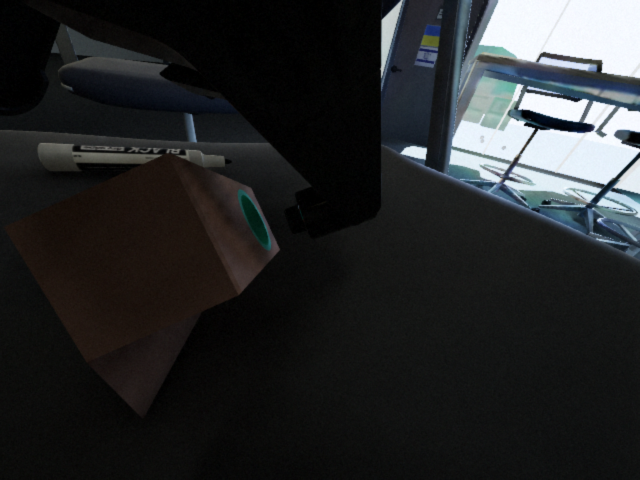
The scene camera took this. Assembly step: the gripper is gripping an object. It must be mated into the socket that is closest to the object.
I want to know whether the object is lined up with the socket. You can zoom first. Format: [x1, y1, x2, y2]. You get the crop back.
[200, 130, 360, 290]
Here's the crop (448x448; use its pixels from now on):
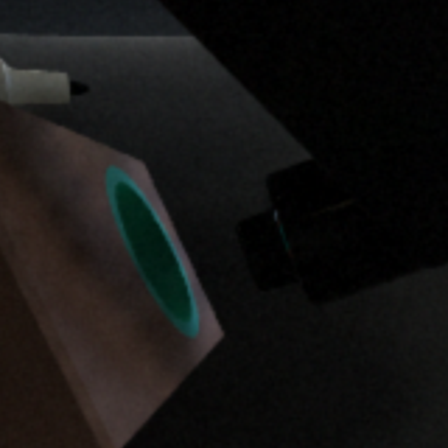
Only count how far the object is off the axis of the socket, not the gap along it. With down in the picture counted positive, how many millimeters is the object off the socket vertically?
5.2 mm
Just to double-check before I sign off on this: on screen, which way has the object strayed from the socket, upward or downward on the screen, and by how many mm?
Downward, 5.2 mm
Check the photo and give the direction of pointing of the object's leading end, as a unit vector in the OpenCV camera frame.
[-0.94, 0.34, -0.02]
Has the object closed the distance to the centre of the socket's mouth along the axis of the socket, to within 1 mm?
no
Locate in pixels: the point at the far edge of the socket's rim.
[171, 248]
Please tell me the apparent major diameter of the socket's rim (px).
157
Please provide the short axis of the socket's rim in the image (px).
36
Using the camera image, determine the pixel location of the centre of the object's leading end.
[248, 259]
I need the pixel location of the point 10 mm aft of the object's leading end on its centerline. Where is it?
[323, 231]
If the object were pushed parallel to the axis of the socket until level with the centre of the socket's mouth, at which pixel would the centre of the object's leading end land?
[179, 289]
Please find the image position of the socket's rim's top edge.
[121, 181]
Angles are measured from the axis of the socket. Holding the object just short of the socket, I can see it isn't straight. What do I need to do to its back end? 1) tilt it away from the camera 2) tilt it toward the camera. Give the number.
2
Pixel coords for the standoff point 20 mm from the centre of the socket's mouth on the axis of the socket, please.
[307, 185]
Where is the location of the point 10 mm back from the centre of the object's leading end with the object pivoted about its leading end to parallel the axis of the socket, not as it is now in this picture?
[321, 226]
